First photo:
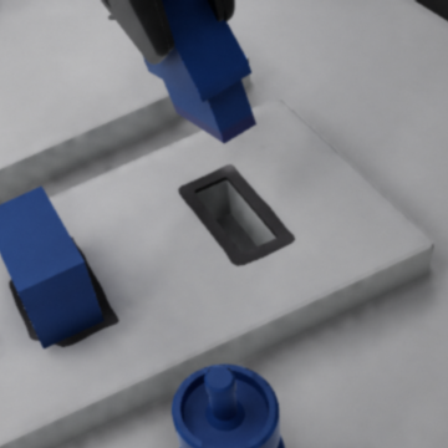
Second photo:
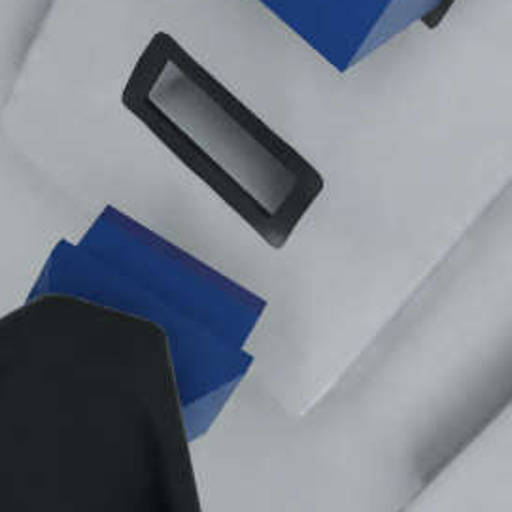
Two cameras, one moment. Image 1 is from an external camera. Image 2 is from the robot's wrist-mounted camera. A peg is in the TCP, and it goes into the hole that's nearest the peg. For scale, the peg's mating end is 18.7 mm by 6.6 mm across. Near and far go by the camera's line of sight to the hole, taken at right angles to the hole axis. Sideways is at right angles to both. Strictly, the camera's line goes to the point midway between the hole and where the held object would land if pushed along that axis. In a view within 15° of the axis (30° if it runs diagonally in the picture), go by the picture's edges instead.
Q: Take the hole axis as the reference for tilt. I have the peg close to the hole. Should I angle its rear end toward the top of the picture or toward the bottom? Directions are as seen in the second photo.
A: Top
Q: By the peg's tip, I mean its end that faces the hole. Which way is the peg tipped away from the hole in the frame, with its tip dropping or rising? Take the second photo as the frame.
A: rising
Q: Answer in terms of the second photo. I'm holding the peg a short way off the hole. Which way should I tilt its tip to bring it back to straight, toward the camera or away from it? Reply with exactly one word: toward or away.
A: toward
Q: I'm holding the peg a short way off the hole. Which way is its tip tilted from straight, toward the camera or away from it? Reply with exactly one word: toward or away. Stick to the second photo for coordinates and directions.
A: away
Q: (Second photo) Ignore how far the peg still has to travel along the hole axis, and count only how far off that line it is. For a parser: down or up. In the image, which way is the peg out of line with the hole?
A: down
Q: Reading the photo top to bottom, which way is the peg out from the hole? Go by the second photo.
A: Toward the bottom
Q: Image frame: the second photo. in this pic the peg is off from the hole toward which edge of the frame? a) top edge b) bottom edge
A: b
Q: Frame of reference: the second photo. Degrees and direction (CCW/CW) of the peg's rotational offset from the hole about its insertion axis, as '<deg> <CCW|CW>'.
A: 4 CCW
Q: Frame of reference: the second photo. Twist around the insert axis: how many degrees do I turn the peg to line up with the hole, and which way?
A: 4°, clockwise
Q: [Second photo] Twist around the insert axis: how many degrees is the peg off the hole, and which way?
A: 4°, counterclockwise
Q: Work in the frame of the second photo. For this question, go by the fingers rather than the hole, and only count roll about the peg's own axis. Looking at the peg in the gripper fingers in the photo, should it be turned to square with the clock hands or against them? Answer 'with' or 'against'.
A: with
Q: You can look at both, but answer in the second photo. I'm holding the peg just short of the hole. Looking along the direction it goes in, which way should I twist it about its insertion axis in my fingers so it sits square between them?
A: Clockwise
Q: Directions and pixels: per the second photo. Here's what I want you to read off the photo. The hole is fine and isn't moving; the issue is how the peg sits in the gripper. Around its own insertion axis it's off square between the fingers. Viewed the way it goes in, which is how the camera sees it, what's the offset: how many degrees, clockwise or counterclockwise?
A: 6 degrees counterclockwise
